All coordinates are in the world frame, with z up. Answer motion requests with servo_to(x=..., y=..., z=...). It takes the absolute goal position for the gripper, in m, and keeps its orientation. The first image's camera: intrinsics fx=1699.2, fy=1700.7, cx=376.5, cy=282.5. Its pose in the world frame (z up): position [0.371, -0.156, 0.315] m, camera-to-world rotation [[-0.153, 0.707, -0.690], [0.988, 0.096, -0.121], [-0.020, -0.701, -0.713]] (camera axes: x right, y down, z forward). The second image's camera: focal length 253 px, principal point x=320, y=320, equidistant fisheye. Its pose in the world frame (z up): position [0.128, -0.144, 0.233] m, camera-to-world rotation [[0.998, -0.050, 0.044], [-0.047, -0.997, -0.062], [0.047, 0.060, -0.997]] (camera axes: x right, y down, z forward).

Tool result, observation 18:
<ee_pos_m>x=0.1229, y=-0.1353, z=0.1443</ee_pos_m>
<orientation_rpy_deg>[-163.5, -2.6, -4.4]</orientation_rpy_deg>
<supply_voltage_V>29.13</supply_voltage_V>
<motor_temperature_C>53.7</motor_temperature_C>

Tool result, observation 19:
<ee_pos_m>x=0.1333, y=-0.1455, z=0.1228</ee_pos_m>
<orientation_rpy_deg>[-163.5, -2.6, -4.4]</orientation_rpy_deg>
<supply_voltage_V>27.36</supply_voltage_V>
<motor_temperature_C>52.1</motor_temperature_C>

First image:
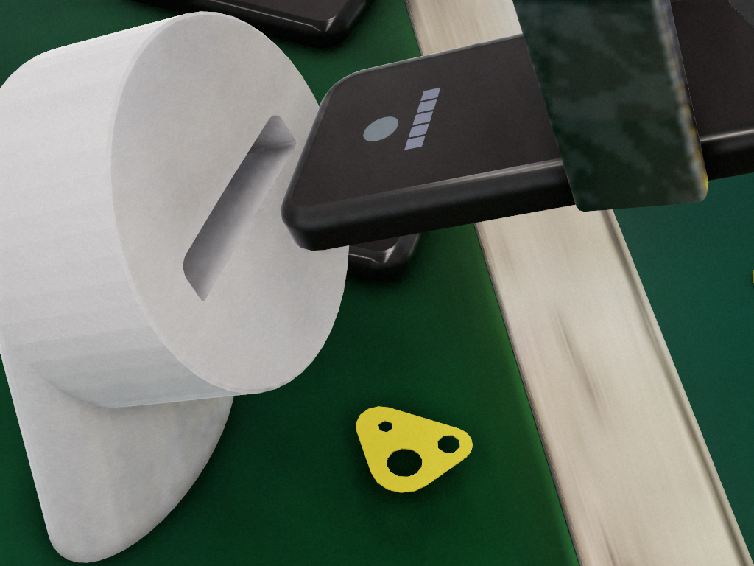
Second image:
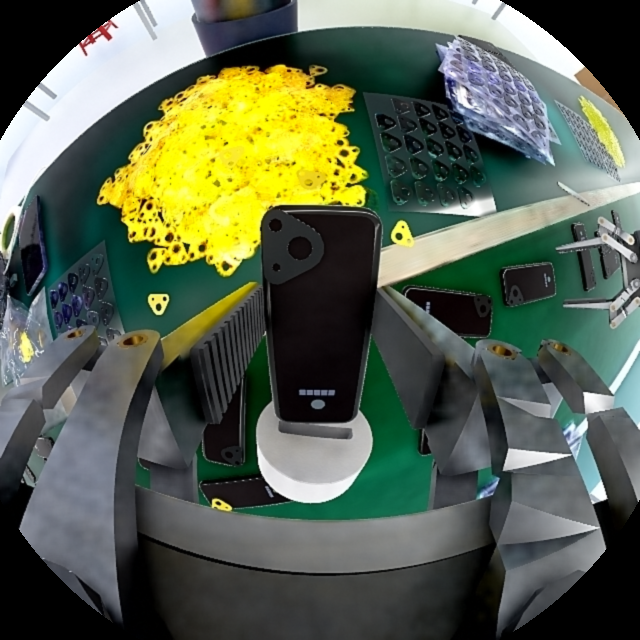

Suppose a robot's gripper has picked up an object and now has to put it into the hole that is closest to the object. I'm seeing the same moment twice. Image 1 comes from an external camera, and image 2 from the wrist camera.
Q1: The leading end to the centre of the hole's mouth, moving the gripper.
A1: servo_to(x=0.1328, y=-0.1595, z=0.1103)
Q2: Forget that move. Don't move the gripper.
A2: servo_to(x=0.1333, y=-0.1455, z=0.1228)
